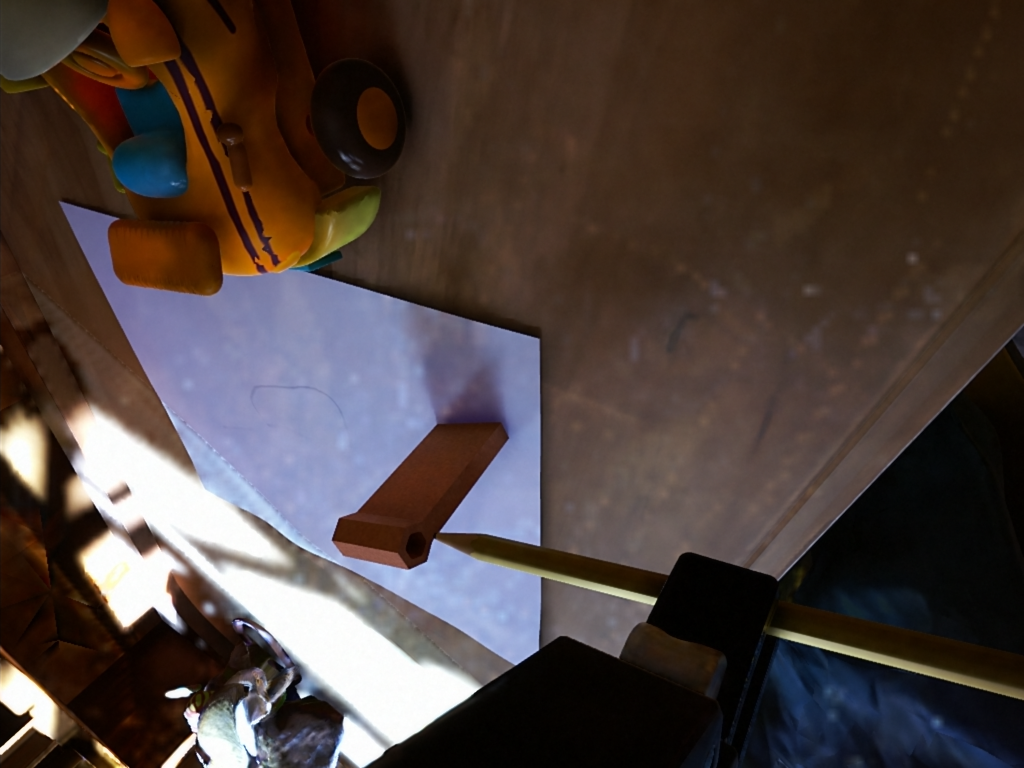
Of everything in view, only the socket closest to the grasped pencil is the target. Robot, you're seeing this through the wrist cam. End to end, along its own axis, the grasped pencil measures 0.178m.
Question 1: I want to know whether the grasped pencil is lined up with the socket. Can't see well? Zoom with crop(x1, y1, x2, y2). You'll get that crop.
crop(390, 480, 530, 620)
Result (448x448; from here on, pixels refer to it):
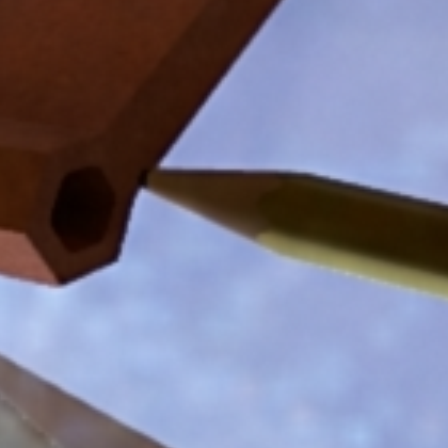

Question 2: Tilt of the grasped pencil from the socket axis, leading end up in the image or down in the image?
Up

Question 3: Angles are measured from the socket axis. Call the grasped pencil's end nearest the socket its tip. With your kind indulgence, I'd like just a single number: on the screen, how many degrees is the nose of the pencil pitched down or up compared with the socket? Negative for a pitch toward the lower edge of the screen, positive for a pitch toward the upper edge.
+3°

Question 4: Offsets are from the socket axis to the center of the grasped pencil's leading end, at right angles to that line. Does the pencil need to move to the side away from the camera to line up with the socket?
Yes

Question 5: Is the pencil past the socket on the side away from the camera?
No

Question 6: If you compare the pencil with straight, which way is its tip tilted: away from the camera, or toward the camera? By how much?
Toward the camera, 9 degrees

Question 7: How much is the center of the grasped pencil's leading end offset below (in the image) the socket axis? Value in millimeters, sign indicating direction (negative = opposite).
-3.7
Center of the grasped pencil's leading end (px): (140, 177)
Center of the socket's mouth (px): (83, 208)
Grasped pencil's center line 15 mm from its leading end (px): (272, 208)
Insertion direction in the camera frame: [-0.78, 0.05, 0.62]
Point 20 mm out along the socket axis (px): (234, 235)
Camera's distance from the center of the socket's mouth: 19.1 cm
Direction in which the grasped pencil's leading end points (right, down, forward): [-0.86, -0.06, 0.51]
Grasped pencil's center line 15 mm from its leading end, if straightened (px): (258, 195)
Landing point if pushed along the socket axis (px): (81, 168)
